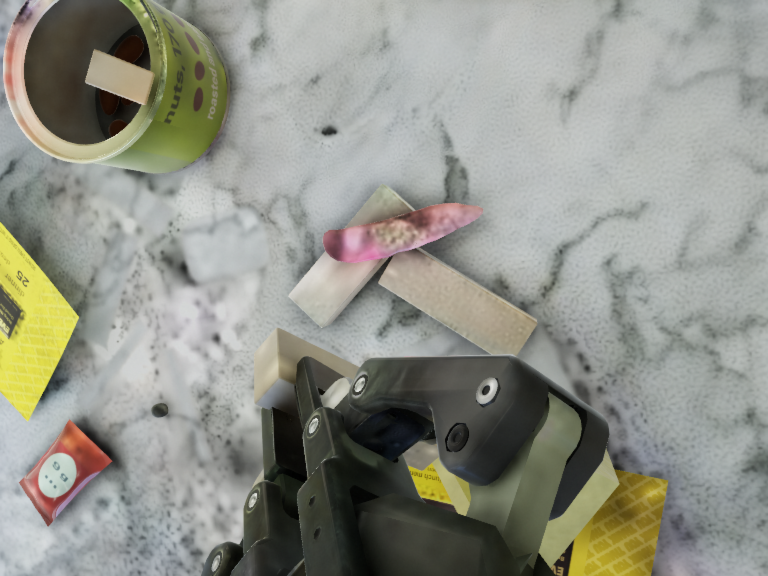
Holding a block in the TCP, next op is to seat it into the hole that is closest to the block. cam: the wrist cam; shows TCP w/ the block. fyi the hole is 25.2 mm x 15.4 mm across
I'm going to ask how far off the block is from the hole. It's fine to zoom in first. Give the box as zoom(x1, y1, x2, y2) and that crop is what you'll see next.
zoom(140, 136, 580, 576)
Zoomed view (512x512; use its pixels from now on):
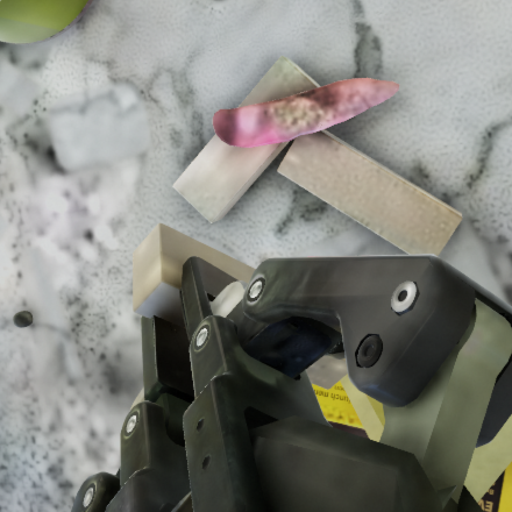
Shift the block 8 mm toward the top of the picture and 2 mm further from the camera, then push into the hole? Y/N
No. That move goes the wrong way. Swing the block's back end 6° further from the camera, pivoting on its leading end. Twist it 14° anticlockwise, as seen from its back end. Move the block 8 mm toward the bottom of the picture and 2 mm further from the camera. Then guide it straight in.
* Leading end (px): (334, 349)
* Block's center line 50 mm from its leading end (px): (217, 296)
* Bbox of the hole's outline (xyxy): [363, 360, 416, 439]
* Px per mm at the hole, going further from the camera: 1.9
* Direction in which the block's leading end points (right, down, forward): [0.75, 0.44, 0.50]
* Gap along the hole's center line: 30 mm
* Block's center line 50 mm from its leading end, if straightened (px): (210, 295)
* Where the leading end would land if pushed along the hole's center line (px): (399, 377)
